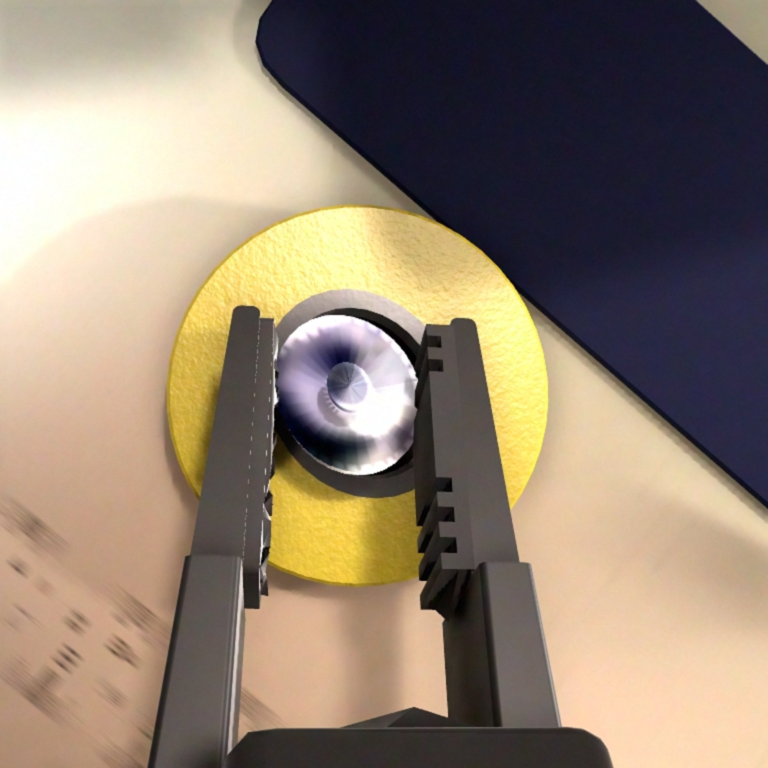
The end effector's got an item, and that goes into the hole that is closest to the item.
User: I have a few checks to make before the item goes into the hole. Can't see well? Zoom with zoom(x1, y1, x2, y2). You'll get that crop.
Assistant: zoom(170, 260, 500, 590)
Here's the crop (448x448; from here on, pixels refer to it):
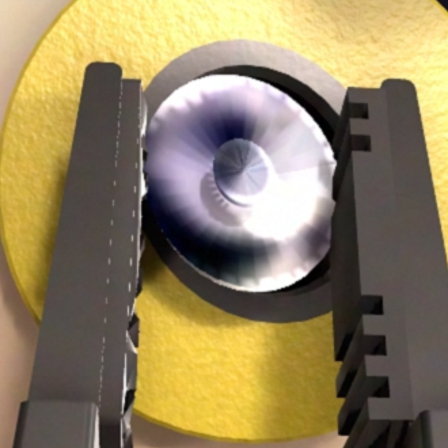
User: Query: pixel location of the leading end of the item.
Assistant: [241, 191]
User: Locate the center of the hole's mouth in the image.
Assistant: [260, 180]
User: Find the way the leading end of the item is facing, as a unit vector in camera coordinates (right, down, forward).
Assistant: [-0.10, 0.08, 0.99]
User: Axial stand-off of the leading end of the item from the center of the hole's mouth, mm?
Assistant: Can't tell exactly from nearly end-on: roughly 2 to 17 mm. A side view would settle it.
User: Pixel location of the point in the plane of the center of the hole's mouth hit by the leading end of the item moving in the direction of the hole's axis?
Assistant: [238, 193]
